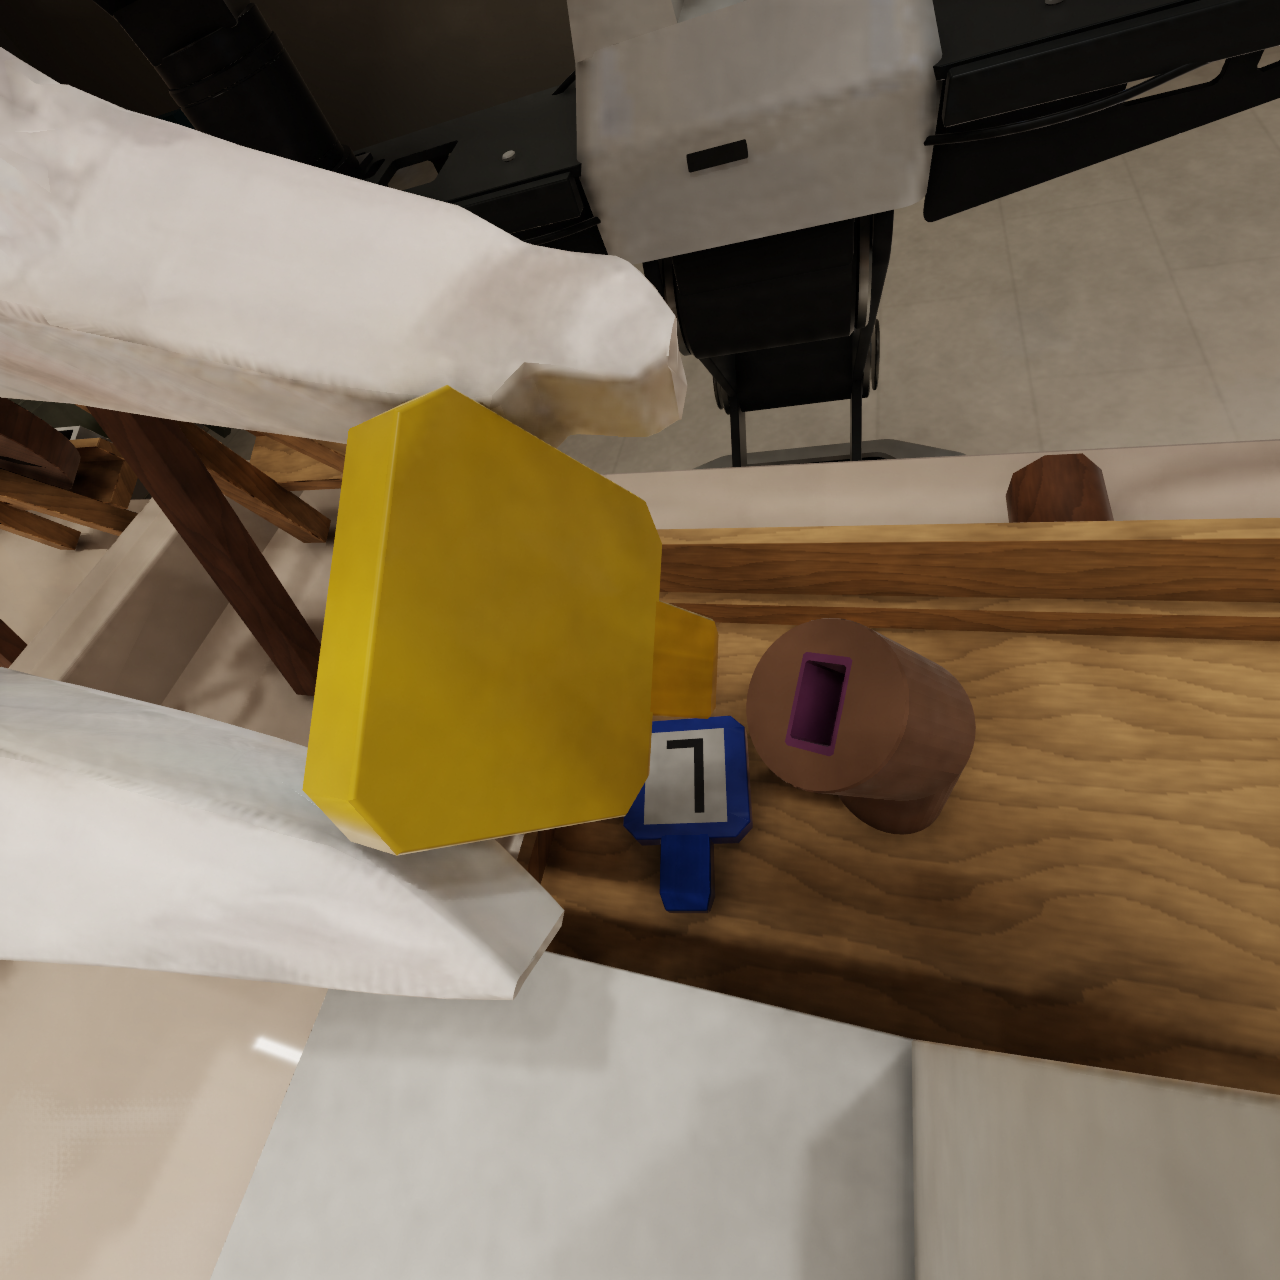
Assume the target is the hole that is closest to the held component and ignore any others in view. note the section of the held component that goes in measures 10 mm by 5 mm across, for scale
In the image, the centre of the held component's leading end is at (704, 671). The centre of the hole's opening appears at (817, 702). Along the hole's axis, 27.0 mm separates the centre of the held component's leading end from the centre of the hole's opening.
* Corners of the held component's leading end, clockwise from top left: (690, 629), (723, 628), (720, 714), (686, 713)
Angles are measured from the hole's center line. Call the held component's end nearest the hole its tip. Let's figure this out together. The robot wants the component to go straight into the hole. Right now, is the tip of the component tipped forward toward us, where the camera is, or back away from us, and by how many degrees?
Back away from us, 12 degrees.
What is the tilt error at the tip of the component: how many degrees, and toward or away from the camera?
12° away from the camera
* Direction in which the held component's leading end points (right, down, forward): [0.57, 0.14, 0.81]
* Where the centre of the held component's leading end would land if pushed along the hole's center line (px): (830, 708)
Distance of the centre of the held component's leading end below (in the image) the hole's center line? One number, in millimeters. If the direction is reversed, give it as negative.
0.3
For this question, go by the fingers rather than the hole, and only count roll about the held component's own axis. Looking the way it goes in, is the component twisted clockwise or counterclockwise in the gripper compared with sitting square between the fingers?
It's twisted counterclockwise in the gripper.
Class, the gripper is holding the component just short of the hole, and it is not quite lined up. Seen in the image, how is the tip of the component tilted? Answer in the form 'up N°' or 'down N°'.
up 2°
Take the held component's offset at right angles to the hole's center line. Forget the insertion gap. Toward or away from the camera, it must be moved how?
Away from the camera
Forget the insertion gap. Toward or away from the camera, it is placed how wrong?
Too much toward the camera
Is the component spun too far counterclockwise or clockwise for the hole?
Counterclockwise
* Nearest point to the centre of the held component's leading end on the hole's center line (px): (691, 664)
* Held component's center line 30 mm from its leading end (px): (482, 626)
